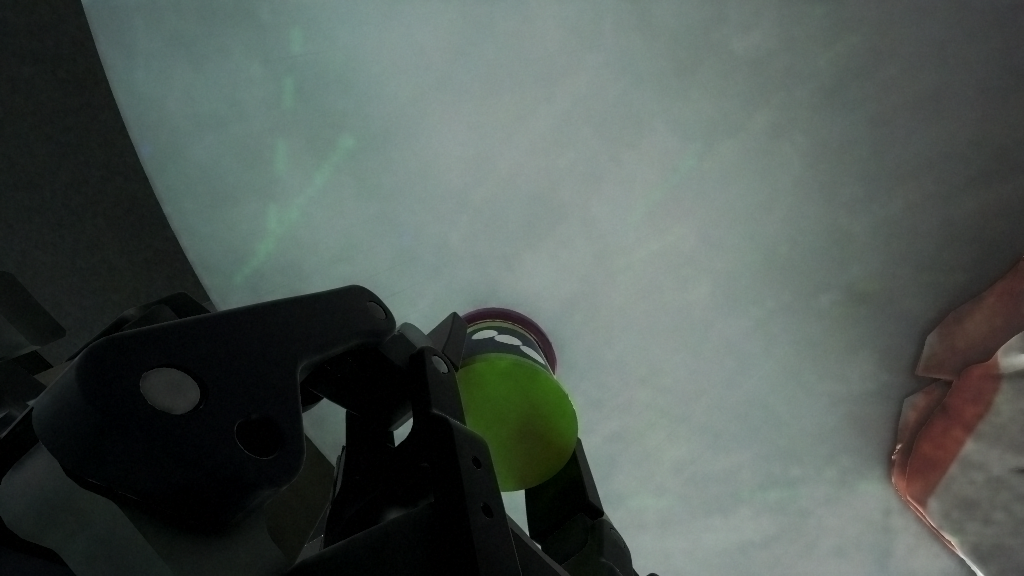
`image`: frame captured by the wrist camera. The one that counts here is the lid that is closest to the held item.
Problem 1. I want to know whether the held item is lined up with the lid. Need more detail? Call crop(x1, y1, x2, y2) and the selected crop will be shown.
crop(370, 250, 580, 460)
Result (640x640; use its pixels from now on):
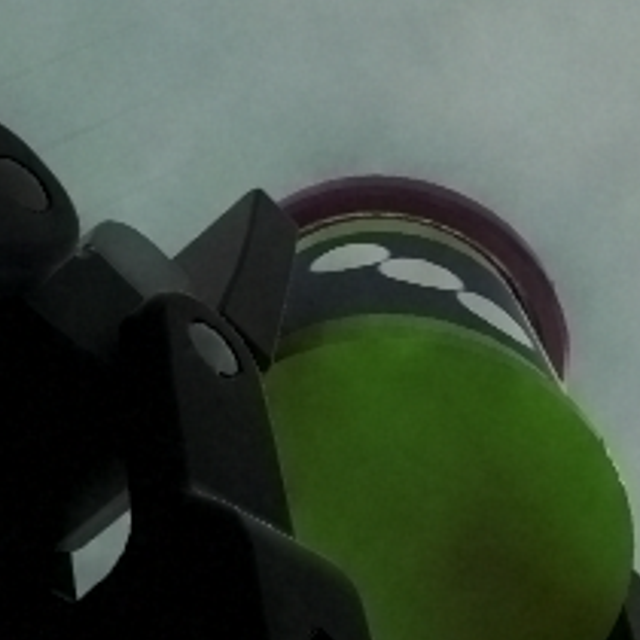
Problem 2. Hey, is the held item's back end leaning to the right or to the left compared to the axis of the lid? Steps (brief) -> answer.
Leading end at [385, 341]
30 mm back along its center line: [382, 458]
If it were straight, that would be at [367, 458]
The difference has a component of 15.2 px to the right
At about 9.01 px/mm, that's 15.2 / 9.01 = 1.7 mm
Its back end leans asin(1.7 / 30) = 3° that way, so its leading end points to the left
Final answer: right
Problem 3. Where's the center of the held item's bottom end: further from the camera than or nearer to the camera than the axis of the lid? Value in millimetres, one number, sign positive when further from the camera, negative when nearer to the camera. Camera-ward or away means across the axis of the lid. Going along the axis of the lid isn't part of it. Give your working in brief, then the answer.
Leading end at [385, 341], lid at [386, 356]
Gap along the axis ≈ 4.9 mm
Pushed straight in, it lands at [388, 325]
Its miss has a component of 30.4 px nearer to the camera
Scale that way ≈ 6.68 px/mm
Offset = 30.4 / 6.68 = 4.6 mm
Final answer: -4.6
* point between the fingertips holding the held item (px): [388, 432]
